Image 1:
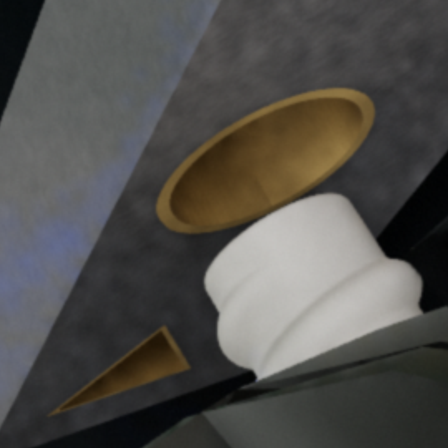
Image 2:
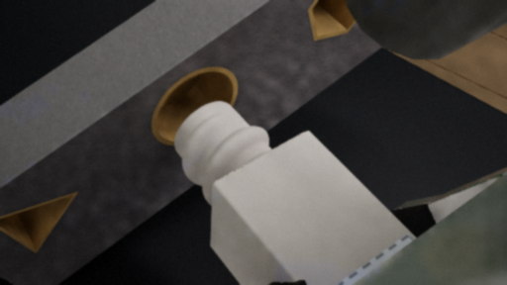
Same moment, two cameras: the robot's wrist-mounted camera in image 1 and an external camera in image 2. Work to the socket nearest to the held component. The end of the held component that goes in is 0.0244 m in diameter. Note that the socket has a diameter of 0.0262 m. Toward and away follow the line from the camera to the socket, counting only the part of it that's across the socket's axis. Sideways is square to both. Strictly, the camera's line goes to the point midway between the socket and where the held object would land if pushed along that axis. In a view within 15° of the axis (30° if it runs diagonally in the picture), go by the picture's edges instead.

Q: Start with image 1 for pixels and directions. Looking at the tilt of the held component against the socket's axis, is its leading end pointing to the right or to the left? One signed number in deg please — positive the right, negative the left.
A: -3
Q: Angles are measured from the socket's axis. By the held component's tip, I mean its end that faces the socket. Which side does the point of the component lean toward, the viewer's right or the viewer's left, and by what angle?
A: The viewer's left, 3°
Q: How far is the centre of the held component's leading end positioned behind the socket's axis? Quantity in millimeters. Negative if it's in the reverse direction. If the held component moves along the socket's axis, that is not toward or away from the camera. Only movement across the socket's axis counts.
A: 0.4
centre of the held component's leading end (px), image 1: (277, 243)
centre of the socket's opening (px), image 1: (268, 164)
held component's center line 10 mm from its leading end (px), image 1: (319, 311)
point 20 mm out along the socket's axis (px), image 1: (345, 301)
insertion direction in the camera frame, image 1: [-0.49, -0.80, 0.34]
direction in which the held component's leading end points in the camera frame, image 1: [-0.53, -0.78, 0.34]
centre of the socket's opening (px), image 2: (196, 107)
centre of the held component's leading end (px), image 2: (203, 128)
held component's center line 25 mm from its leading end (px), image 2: (256, 188)
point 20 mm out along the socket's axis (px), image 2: (233, 152)
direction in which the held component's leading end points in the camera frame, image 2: [-0.60, -0.65, 0.47]
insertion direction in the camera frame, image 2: [-0.57, -0.65, 0.51]
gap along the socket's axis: 9.4 mm
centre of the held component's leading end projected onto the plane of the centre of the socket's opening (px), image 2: (186, 107)
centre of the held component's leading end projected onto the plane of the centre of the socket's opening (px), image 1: (242, 179)
